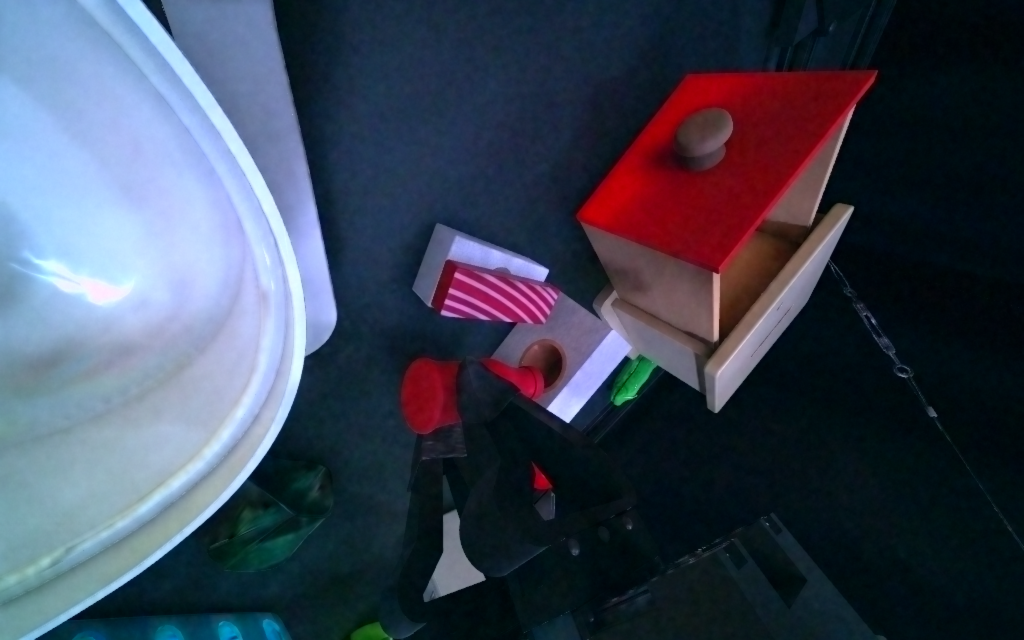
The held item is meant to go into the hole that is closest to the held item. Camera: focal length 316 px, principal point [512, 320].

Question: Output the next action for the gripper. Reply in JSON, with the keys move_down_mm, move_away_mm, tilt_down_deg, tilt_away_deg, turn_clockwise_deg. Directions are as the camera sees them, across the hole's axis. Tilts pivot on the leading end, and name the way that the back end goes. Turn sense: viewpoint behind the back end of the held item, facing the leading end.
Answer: {"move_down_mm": -12.2, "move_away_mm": 8.2, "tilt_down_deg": -15, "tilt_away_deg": -5, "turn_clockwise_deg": 0}

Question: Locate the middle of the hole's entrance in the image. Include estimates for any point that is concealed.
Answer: [541, 365]

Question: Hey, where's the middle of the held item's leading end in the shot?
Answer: [531, 383]

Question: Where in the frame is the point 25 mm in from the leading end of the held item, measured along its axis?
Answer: [500, 386]

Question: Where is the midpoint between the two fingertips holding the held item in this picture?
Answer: [450, 380]

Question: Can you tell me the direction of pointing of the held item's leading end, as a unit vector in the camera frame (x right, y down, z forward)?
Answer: [0.69, 0.08, 0.72]

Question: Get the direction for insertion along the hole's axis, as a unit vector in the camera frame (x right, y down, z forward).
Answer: [0.56, 0.32, 0.77]

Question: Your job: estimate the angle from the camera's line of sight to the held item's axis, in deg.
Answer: 40

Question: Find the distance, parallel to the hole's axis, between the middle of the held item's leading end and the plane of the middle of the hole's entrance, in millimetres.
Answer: 17.0 mm

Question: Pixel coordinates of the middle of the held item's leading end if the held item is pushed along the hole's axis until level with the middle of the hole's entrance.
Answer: [545, 387]

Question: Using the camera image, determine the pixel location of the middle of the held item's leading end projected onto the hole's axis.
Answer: [527, 359]
